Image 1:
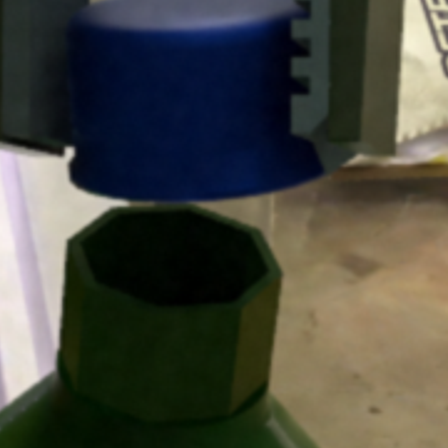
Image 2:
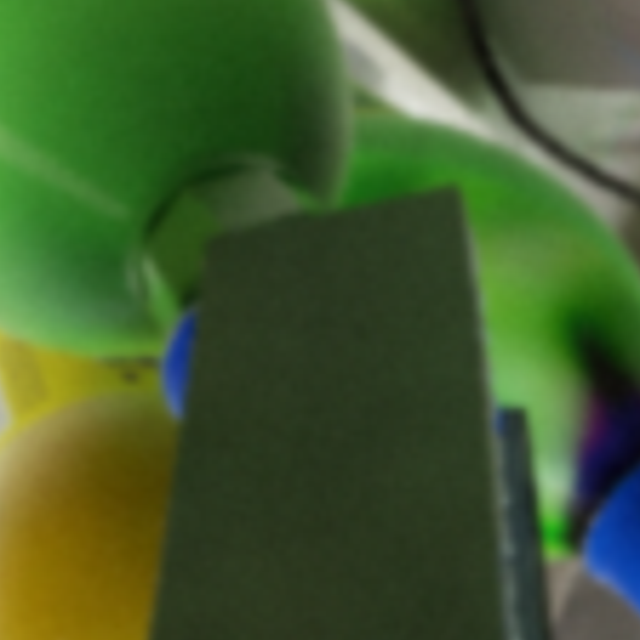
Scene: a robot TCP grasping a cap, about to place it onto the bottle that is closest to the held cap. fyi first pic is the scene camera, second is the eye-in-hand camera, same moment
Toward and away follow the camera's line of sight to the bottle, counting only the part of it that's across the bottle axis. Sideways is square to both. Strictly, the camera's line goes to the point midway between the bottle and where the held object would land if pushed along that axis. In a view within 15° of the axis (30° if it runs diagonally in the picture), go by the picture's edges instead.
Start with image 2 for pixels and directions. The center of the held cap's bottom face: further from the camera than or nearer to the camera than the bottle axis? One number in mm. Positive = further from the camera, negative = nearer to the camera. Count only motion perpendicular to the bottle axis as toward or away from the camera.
-2.6
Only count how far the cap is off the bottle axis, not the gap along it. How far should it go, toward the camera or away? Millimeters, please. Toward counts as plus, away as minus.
-2.6 mm
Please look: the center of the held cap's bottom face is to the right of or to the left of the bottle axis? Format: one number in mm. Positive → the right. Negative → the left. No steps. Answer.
-0.6
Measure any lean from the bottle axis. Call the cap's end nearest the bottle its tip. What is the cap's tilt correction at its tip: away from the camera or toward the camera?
The tip needs 10° away from the camera.
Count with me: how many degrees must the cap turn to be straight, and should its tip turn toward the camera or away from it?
10 degrees, away from the camera.
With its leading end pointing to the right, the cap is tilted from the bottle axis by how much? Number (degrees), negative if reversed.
+14
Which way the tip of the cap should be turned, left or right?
It should be turned to the left.
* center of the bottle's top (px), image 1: (174, 256)
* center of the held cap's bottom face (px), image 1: (207, 165)
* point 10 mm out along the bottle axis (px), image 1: (182, 182)
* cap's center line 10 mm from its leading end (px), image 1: (200, 79)
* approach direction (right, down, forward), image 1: [-0.14, 0.85, 0.50]
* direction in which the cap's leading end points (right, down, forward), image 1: [0.05, 0.96, 0.28]
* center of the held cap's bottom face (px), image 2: (307, 347)
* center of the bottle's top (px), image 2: (279, 308)
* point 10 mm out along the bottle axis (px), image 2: (315, 347)
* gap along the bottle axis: 12.2 mm
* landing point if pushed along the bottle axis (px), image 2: (263, 298)
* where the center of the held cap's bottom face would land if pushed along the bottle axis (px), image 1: (197, 255)
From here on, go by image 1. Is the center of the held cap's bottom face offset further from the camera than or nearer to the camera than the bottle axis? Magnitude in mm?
0.6 mm further
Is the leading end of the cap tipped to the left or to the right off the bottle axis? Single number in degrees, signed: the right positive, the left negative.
+10
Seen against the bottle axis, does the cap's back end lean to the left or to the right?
left
